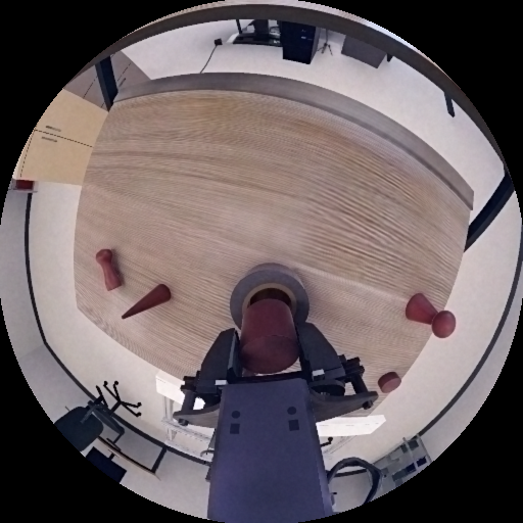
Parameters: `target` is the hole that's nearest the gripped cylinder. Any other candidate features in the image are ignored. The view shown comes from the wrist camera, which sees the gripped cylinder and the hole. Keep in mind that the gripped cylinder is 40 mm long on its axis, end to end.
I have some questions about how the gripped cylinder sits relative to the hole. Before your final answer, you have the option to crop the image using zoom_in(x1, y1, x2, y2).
zoom_in(200, 260, 330, 390)
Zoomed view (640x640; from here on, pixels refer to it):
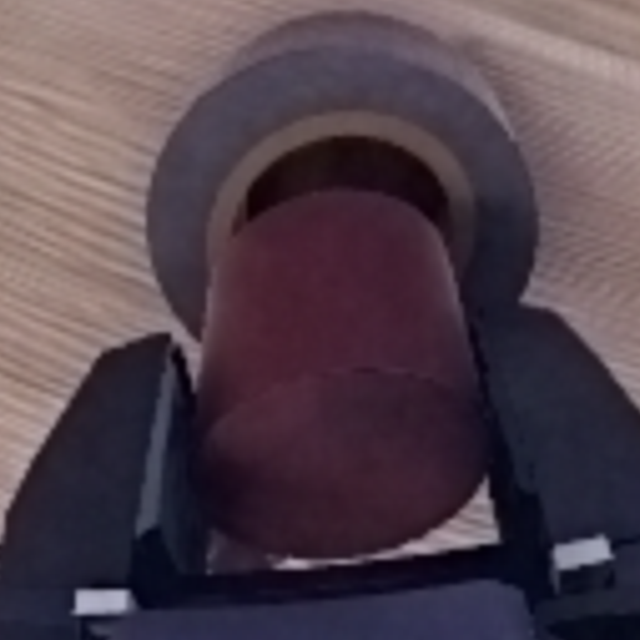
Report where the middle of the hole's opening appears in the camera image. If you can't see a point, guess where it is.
(339, 241)
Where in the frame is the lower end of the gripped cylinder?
(327, 290)
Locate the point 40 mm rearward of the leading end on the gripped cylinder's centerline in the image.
(339, 478)
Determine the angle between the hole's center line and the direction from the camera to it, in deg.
25°
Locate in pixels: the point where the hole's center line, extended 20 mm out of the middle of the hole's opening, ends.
(332, 295)
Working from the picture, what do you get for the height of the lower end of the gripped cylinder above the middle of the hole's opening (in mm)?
15 mm
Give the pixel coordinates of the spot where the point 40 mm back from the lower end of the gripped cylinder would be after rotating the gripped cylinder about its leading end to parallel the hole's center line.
(306, 439)
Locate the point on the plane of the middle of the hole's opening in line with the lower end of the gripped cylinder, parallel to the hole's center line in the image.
(333, 250)
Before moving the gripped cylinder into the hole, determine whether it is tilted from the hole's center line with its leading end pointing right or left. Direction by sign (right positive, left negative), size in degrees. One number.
-7
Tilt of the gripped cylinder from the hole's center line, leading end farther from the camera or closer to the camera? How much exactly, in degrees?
Closer, 9°
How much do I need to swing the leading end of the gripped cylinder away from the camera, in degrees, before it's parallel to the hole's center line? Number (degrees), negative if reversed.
9
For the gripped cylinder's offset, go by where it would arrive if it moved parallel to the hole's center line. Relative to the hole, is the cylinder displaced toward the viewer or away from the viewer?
Away from the viewer
